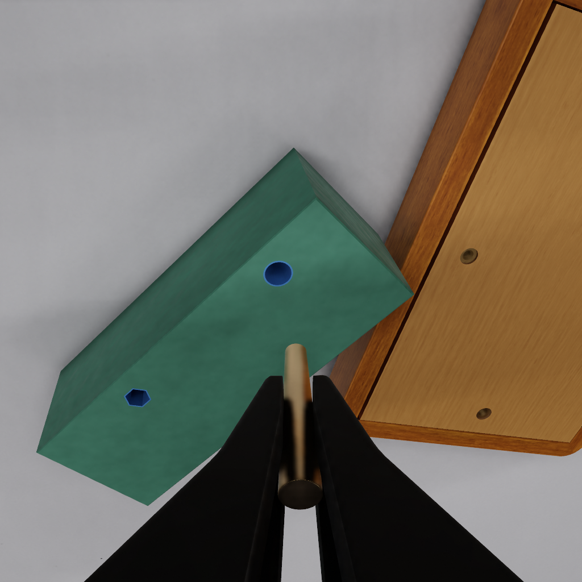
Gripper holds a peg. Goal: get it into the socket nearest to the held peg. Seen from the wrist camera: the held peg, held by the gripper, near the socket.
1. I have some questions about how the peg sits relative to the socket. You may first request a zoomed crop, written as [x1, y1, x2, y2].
[170, 220, 400, 450]
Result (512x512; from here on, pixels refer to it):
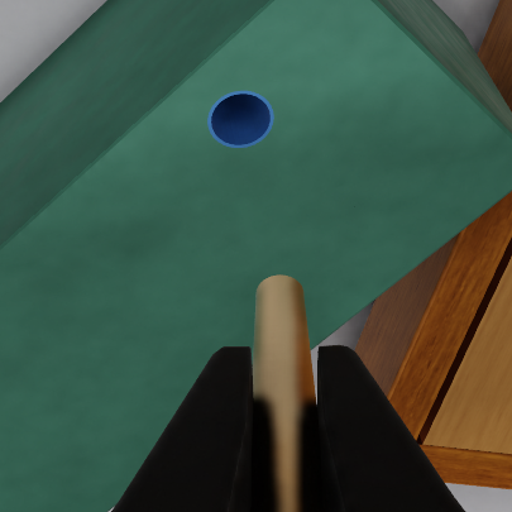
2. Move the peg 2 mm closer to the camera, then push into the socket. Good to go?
No. Tilt the peg's back end 7 degrees right and 4 degrees farther from the camera, pivoting on its leading end. Then make that move, and push it straight in.
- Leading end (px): [279, 294]
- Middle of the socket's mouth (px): [240, 119]
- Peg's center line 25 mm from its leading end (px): [285, 465]
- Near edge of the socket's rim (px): [234, 94]
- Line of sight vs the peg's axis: 37 degrees
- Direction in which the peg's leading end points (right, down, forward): [-0.01, -0.51, 0.86]
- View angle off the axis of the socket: 32 degrees
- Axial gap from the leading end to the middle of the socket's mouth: 32 mm
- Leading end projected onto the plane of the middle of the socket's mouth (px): [241, 135]
